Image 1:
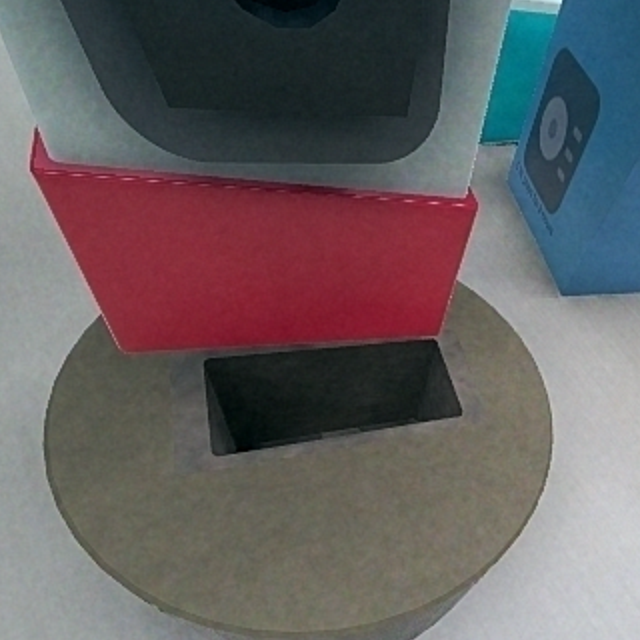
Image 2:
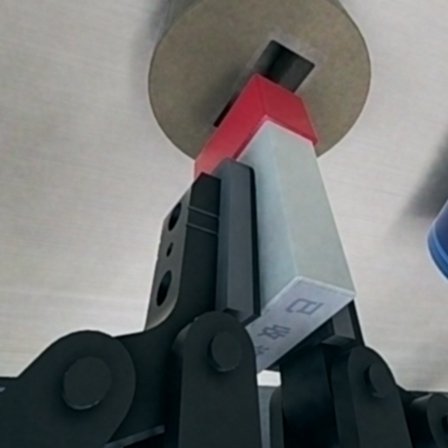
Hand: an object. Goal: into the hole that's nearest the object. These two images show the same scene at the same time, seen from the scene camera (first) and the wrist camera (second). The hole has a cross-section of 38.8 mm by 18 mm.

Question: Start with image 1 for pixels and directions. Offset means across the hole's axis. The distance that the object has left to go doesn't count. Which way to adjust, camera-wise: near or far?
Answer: Near.
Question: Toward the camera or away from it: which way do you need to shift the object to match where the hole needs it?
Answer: Toward
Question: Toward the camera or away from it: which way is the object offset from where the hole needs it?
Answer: Away
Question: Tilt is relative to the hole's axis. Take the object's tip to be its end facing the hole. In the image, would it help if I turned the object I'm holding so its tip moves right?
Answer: Yes
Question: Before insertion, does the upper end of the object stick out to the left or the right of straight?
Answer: right
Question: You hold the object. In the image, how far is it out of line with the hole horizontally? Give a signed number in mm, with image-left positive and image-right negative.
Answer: +6.0 mm
